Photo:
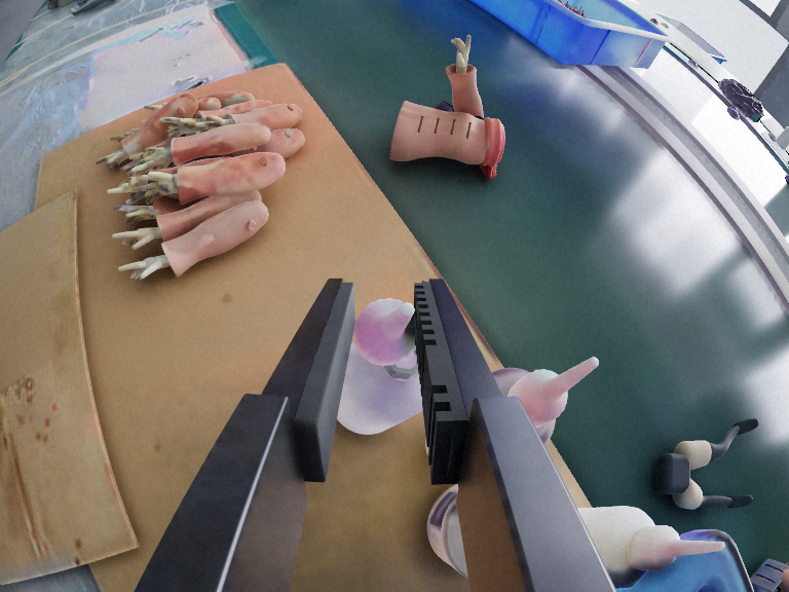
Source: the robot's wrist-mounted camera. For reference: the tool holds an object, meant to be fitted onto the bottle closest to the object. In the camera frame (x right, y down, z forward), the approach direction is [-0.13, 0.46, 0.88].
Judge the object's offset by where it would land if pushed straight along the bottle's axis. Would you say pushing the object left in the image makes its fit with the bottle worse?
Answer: Yes

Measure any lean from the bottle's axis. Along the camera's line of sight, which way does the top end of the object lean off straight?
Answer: Toward the camera

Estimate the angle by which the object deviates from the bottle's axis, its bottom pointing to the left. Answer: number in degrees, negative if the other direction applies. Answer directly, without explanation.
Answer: 5

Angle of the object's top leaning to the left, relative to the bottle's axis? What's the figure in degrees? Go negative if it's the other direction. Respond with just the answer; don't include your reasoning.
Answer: -5
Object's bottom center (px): (383, 335)
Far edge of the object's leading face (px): (394, 307)
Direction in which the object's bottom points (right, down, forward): [-0.14, 0.24, 0.96]
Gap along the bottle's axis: 9 mm
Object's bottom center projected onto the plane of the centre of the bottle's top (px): (379, 346)
